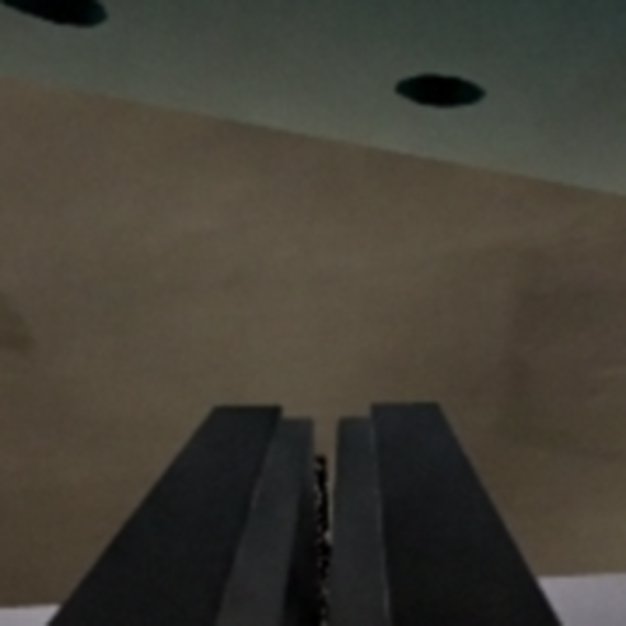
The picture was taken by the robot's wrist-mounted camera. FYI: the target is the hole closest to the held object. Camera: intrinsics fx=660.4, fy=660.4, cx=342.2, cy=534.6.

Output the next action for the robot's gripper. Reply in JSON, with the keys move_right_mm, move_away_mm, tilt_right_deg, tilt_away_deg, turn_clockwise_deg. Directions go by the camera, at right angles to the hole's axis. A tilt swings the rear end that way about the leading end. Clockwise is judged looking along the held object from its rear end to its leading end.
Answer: {"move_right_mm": 7.3, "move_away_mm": 0.8, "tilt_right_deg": -5, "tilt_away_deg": -15, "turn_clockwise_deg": 0}
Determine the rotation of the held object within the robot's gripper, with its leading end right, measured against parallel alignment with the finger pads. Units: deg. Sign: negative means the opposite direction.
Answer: 0.0
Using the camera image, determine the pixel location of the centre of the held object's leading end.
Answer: [321, 455]
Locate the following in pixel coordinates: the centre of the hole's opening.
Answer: [439, 92]
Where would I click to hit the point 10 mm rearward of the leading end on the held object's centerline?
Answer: [324, 545]
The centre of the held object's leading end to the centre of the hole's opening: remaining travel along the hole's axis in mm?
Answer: 30.3 mm
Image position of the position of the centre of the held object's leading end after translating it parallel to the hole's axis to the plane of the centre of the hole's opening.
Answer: [349, 80]
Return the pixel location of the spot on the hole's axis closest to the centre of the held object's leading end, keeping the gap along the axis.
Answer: [398, 460]
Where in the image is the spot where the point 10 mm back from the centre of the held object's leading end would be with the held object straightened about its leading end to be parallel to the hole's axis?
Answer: [313, 555]
